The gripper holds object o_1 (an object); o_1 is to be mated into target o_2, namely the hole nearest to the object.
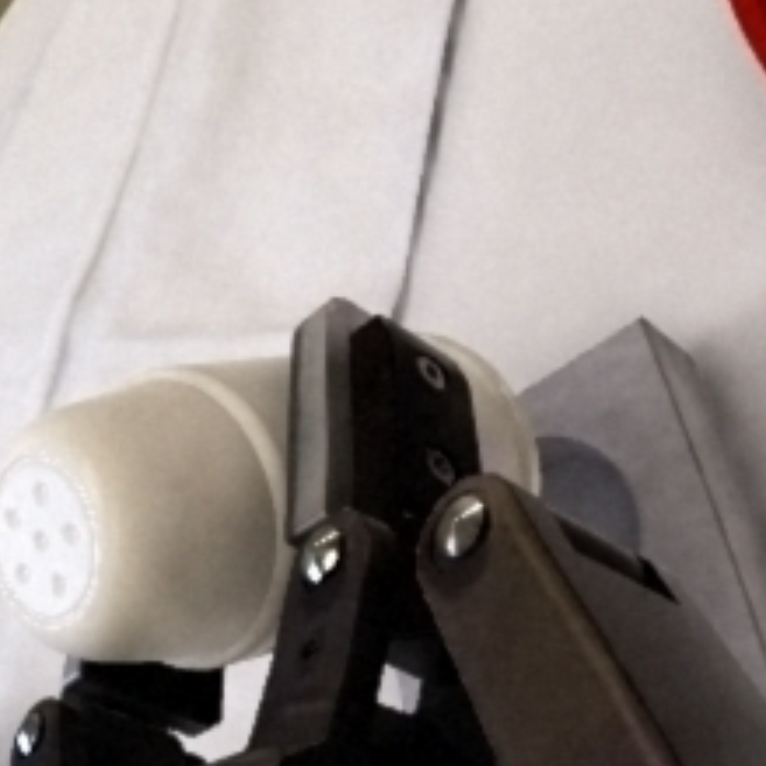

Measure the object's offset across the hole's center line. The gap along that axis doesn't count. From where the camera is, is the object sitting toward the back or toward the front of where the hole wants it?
front
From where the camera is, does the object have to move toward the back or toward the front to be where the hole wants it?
back
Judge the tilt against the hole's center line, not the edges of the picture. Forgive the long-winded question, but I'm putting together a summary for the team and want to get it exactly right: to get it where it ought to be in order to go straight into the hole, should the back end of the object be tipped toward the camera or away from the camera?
Away
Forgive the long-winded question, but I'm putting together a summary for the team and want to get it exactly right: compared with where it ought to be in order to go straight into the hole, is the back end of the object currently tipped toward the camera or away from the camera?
Toward
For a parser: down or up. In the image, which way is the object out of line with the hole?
up
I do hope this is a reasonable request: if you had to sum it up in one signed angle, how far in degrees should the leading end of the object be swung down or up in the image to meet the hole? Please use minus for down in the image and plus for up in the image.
-20°
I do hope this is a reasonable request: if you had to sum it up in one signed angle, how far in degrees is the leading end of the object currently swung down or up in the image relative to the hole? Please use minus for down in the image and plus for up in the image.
+20°
